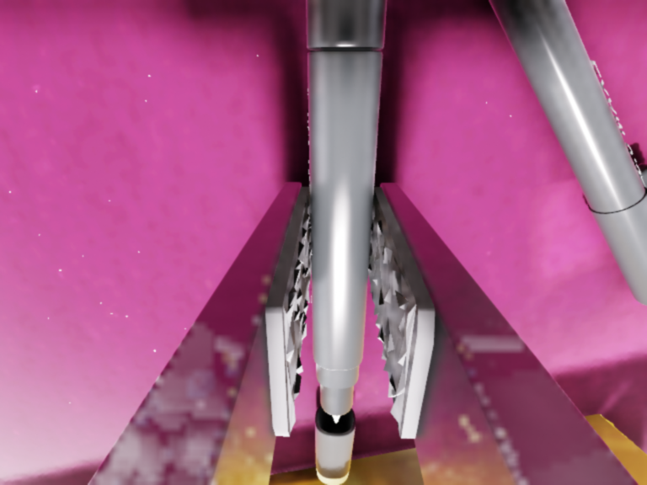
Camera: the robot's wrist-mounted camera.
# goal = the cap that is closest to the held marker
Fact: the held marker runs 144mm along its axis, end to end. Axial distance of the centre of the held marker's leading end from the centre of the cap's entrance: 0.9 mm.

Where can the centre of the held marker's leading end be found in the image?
(336, 421)
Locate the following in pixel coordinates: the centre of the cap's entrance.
(335, 417)
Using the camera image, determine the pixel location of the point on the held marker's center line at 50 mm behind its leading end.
(339, 293)
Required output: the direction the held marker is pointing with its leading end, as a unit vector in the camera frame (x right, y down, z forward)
[0.00, 0.90, 0.44]
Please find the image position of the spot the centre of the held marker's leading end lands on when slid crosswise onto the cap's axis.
(335, 415)
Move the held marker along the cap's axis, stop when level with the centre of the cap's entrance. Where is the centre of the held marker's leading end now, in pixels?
(336, 423)
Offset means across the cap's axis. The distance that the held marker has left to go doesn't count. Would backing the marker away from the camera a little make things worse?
No
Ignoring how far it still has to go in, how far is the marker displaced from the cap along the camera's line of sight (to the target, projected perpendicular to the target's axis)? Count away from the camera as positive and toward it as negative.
-2.3 mm
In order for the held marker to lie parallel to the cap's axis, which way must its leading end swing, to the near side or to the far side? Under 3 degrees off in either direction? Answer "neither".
neither
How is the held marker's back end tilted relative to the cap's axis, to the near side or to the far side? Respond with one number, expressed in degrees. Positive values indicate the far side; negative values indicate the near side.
-1
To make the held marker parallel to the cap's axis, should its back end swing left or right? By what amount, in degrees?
right, 1 degree
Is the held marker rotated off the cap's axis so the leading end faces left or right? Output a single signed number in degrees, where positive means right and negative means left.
+1
